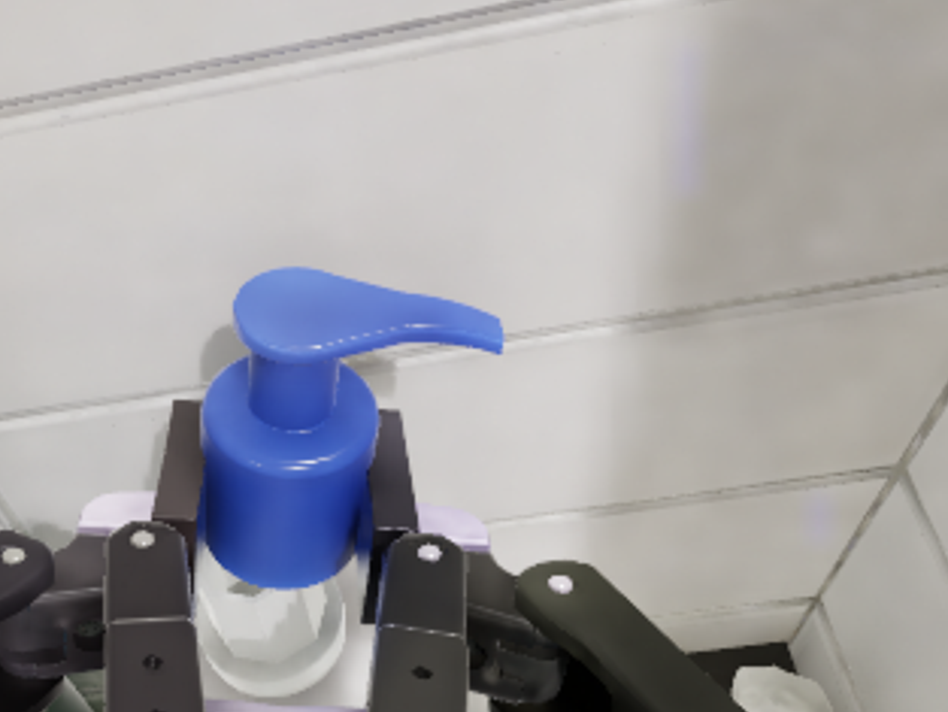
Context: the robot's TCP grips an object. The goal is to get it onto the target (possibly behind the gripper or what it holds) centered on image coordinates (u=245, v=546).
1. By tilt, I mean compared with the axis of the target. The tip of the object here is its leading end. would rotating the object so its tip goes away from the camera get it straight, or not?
yes
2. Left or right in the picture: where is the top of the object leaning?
Right
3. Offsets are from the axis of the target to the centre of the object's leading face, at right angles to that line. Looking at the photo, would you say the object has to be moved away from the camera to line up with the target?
Yes
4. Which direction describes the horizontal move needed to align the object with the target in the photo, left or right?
Left
